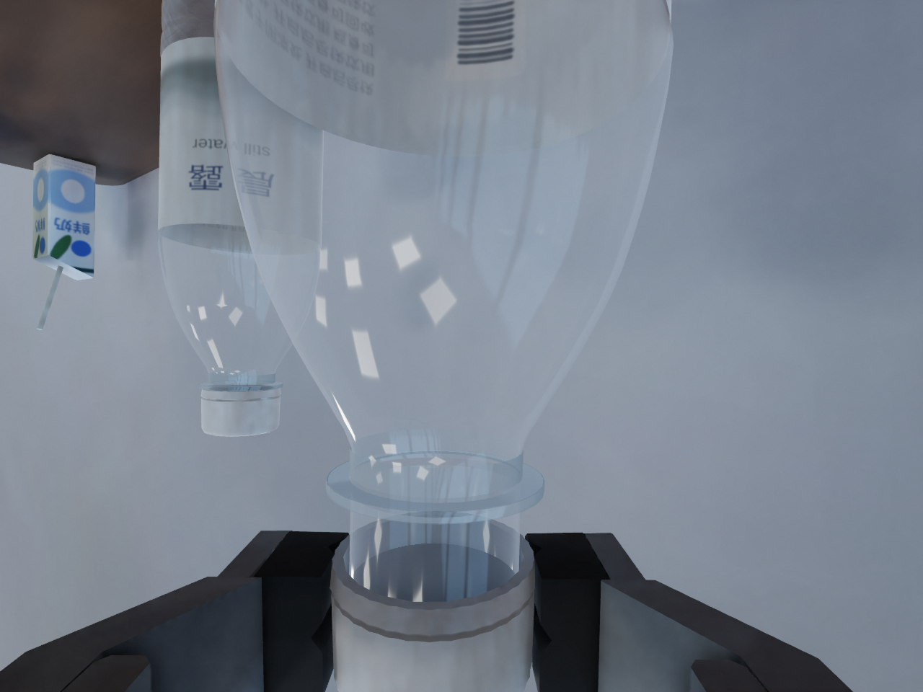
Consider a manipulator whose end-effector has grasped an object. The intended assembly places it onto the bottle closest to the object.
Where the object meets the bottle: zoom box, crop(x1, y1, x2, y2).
crop(220, 282, 630, 692)
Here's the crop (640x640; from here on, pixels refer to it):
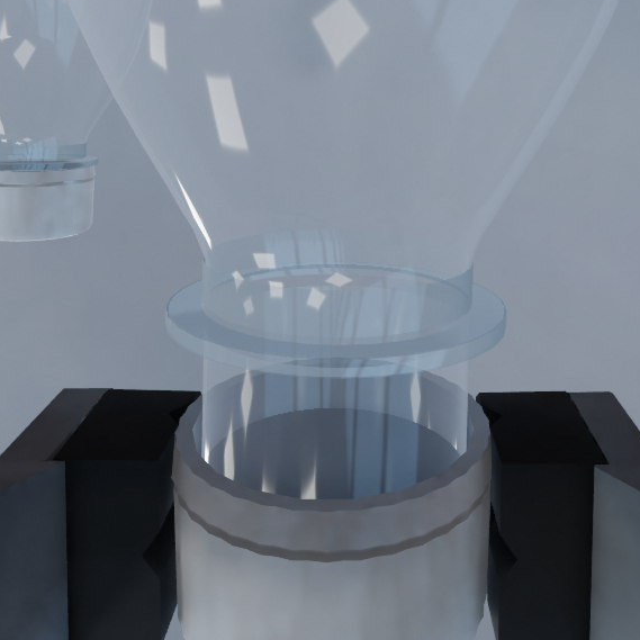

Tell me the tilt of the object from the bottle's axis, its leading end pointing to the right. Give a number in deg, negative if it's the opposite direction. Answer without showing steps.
-1

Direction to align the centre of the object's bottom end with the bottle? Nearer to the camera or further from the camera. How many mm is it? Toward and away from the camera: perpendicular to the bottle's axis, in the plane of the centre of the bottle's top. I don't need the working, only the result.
0.1 mm further

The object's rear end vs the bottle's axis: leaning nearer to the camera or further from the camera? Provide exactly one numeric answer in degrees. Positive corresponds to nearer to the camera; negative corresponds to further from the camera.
-2

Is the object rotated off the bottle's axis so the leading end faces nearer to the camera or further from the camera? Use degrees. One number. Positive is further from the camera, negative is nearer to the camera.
-2
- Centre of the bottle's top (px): (338,319)
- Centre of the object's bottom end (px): (334,418)
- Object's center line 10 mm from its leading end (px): (333,515)
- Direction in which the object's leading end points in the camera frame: [0.01, -1.00, -0.05]
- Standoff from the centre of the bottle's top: 9.9 mm
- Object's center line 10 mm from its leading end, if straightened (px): (332,518)
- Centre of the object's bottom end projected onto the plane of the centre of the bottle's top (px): (336,320)
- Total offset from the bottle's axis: 0.2 mm
